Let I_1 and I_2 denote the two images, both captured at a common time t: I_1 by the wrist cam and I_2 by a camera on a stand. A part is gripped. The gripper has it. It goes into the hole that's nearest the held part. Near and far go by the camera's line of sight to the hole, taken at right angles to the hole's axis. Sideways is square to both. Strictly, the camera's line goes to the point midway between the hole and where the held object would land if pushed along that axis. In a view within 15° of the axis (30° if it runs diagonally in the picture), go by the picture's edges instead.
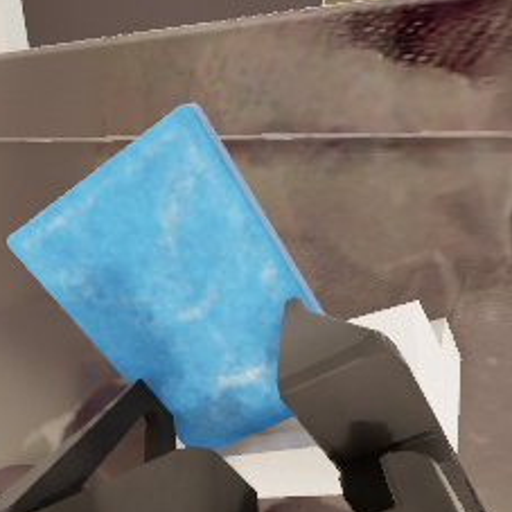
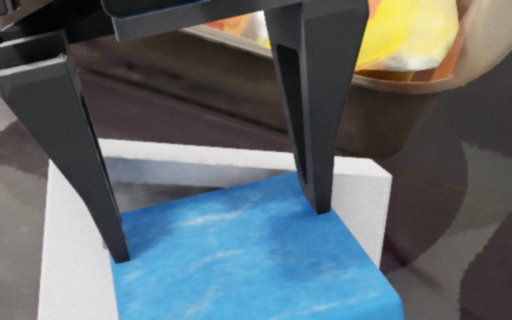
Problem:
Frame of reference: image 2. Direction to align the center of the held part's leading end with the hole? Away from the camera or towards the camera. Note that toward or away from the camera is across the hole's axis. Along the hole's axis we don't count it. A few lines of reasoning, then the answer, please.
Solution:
Image 2: leading end at (210, 218), hole at (214, 222)
Image 1: leading end at (272, 410), hole at (270, 409)
Let g be the gap along the axis, d the offset away from image 2's camera, and s the offset to the right in image 2
s ≈ -0.6 mm
In image 2 it looks -1.9 mm out along the axis: 0.31 g + 0.95 d = -1.9
In image 1 it looks -0.8 mm out along the axis: 0.79 g + 0.61 d + 0.11 s = -0.8
Solving: g = 0.8 mm, d = -2.3 mm
Final answer: Away
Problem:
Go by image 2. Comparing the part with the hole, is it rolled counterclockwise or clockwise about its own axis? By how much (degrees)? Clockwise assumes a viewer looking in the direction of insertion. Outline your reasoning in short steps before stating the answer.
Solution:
Across its leading end, its midline runs from (109, 242) to (308, 194)
Matched to the hole, that would run from (107, 212) to (308, 223)
So it's rolled about 18° counterclockwise
Final answer: Counterclockwise, 18°
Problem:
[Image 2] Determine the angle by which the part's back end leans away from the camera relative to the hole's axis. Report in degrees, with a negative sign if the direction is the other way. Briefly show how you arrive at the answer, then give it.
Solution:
If it were straight, the part would be seen about 18° from end-on
It's seen about 23° from end-on
Its back end leans 23 - 18 = 5° away from the camera, so its leading end points towards the camera
Final answer: 5
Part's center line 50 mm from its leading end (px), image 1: (202, 315)
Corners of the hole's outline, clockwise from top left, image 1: (208, 400), (365, 366), (360, 421), (189, 445)
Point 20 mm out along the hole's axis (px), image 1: (244, 376)
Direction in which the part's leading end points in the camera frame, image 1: [0.54, 0.76, 0.36]
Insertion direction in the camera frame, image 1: [0.55, 0.72, 0.43]
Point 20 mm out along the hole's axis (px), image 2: (222, 238)
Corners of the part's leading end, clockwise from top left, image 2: (103, 215), (304, 168), (313, 220), (116, 268)
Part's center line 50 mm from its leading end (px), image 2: (234, 275)
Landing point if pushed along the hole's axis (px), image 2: (210, 217)
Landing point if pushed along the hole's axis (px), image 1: (273, 411)
